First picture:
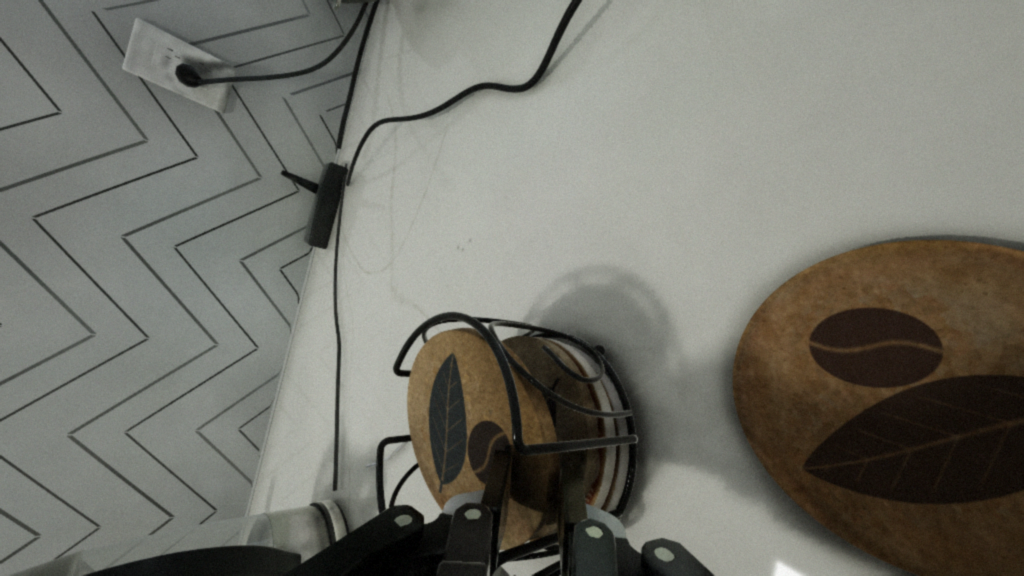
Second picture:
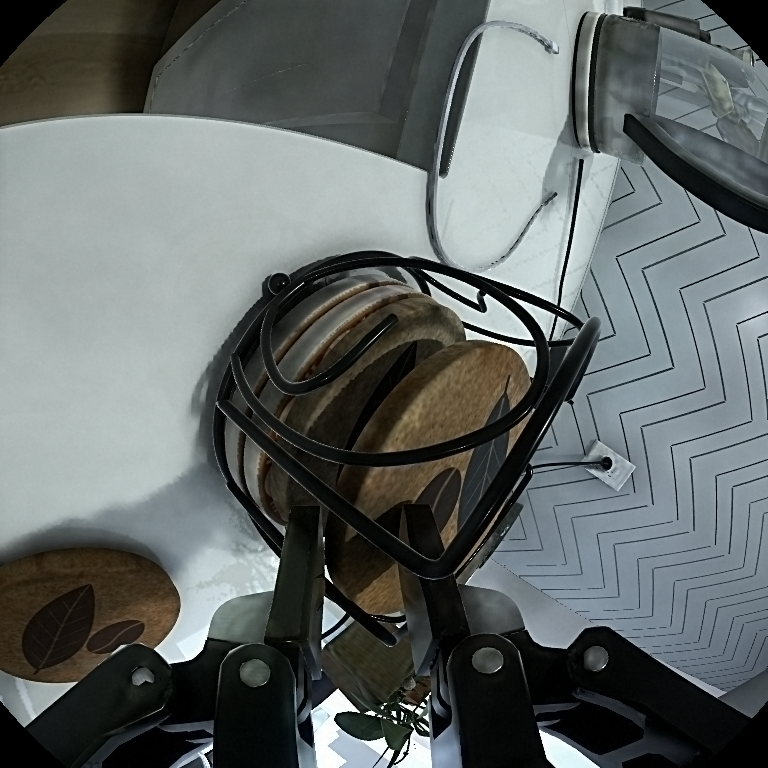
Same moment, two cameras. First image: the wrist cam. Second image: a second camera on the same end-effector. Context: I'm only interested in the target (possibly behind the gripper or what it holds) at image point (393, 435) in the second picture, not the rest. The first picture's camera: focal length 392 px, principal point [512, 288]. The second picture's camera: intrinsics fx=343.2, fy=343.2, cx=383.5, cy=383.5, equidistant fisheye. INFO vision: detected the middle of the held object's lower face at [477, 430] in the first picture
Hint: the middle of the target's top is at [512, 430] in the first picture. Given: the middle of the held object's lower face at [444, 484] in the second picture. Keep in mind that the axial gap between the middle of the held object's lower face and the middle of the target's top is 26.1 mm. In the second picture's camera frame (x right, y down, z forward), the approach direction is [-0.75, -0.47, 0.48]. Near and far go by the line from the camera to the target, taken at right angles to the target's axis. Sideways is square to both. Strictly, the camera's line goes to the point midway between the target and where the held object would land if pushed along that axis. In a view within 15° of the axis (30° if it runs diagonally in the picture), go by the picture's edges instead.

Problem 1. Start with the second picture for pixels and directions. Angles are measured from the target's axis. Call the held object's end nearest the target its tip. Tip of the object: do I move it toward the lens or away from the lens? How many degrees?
Toward the lens, 16°
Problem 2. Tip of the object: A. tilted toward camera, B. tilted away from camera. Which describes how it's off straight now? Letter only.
B
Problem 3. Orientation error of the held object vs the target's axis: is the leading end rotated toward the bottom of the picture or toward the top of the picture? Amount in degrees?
Down, 5 deg
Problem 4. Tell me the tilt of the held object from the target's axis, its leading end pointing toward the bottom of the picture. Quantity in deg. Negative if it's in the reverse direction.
5
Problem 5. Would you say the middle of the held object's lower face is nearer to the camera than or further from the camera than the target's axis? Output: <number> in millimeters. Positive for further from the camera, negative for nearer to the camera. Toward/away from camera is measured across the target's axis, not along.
-1
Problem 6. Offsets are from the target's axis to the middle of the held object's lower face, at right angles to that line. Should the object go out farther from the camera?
Yes
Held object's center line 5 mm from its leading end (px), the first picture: [469, 434]
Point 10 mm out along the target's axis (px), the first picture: [497, 431]
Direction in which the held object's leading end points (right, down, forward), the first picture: [0.69, -0.07, 0.72]
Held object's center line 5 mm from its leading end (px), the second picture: [456, 490]
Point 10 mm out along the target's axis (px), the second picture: [415, 449]
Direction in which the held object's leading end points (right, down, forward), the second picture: [-0.68, -0.27, 0.68]
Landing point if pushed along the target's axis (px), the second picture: [386, 443]
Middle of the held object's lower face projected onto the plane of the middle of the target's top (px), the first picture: [517, 428]
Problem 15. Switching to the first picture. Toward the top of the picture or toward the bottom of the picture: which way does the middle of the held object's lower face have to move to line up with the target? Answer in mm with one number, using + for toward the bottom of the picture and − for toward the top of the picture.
1
